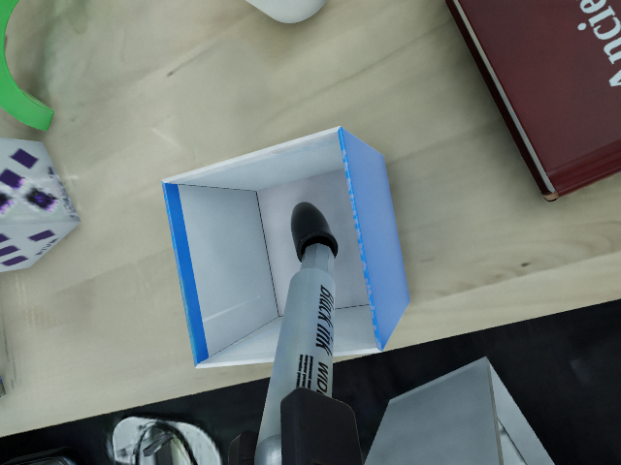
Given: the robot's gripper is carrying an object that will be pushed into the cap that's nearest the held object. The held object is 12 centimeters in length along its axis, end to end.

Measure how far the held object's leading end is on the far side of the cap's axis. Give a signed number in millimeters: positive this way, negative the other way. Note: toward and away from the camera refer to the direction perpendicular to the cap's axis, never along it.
+2
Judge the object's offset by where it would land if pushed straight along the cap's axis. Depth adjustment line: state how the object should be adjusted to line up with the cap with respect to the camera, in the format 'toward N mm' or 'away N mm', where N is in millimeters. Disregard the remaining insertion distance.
toward 2 mm
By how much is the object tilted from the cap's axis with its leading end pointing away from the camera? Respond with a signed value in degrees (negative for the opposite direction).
+4
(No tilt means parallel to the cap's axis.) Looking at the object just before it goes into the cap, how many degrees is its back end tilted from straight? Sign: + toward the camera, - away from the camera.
+4°
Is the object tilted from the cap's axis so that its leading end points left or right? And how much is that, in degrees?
13 degrees right
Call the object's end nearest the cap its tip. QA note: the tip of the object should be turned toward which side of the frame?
Left
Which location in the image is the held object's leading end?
(318, 256)
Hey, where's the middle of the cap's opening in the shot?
(317, 250)
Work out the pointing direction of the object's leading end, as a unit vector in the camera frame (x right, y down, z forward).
[0.07, -0.46, 0.89]
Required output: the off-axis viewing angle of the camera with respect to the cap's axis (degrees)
32
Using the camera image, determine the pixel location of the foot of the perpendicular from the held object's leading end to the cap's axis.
(318, 253)
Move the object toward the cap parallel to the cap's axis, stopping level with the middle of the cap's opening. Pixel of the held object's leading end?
(317, 253)
